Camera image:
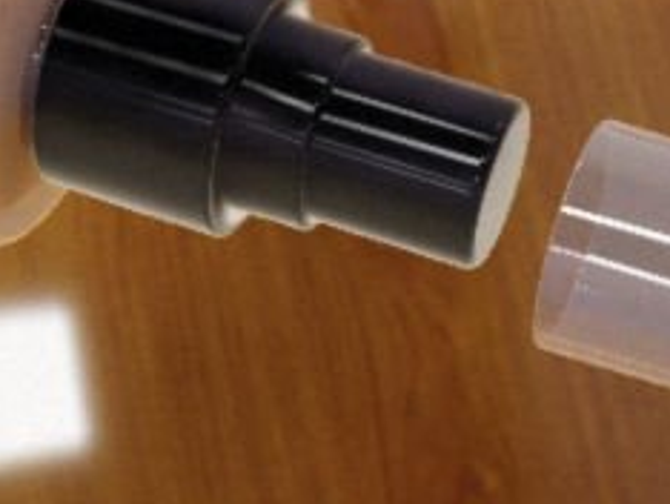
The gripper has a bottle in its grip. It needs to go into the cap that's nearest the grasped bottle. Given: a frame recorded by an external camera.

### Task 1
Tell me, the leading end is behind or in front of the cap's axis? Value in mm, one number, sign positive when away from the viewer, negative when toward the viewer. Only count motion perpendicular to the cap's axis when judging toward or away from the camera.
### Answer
1.9

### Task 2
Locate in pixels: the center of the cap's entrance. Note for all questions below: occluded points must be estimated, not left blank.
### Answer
(573, 233)

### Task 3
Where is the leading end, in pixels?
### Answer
(502, 186)

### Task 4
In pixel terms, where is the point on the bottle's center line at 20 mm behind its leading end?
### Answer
(279, 116)

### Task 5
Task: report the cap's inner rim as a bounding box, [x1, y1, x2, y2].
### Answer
[537, 130, 609, 336]

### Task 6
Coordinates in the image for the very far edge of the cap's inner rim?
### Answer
(590, 238)

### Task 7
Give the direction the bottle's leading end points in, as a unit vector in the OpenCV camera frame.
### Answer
[0.93, 0.30, -0.21]

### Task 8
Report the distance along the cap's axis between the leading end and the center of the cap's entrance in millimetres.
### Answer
7.2 mm

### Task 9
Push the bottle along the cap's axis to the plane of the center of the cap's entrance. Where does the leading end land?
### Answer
(584, 211)
